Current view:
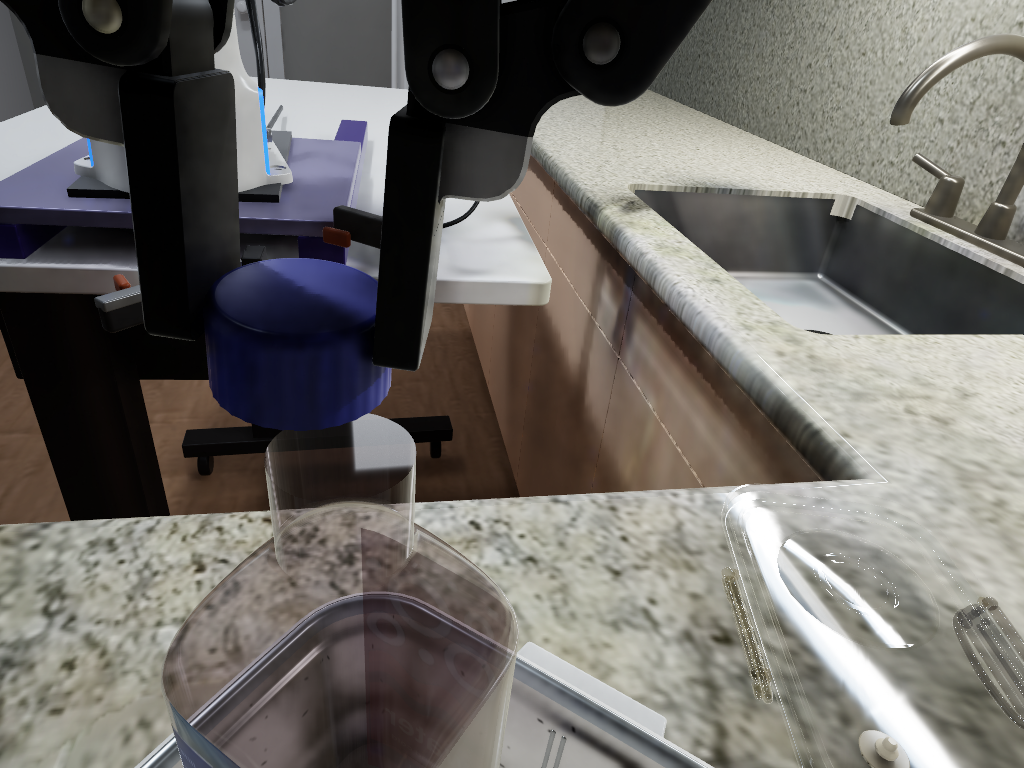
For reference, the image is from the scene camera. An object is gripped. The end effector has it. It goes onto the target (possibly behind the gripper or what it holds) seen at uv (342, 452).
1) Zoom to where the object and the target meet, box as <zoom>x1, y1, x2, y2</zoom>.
<zoom>100, 180, 520, 600</zoom>
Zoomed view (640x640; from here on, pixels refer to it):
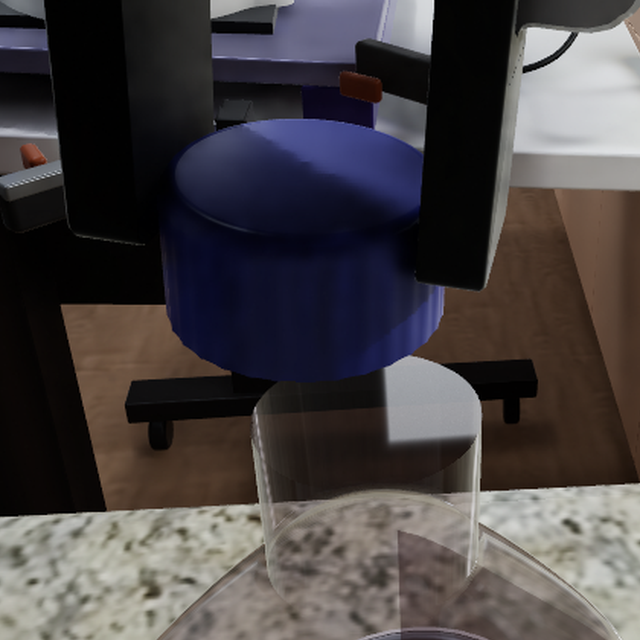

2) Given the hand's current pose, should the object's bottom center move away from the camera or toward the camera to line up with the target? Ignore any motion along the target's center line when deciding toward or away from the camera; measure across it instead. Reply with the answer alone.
Toward

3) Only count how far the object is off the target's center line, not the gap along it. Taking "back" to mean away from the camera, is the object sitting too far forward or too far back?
too far back

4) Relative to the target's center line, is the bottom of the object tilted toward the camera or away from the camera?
Away

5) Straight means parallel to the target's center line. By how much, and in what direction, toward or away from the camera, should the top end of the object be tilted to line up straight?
3.8° away from the camera

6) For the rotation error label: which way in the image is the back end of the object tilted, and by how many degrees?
Right, 2.4°

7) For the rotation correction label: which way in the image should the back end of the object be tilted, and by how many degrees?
Left, 2.4°

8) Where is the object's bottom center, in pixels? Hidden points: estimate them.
(310, 299)

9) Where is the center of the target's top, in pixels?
(369, 415)

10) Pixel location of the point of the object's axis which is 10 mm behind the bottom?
(308, 226)

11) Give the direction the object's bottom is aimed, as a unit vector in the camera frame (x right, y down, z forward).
[-0.15, 0.82, 0.56]

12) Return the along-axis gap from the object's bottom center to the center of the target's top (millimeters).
8.6

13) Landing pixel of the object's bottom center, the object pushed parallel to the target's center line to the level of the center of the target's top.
(315, 360)

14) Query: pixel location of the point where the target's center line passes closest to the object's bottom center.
(366, 353)
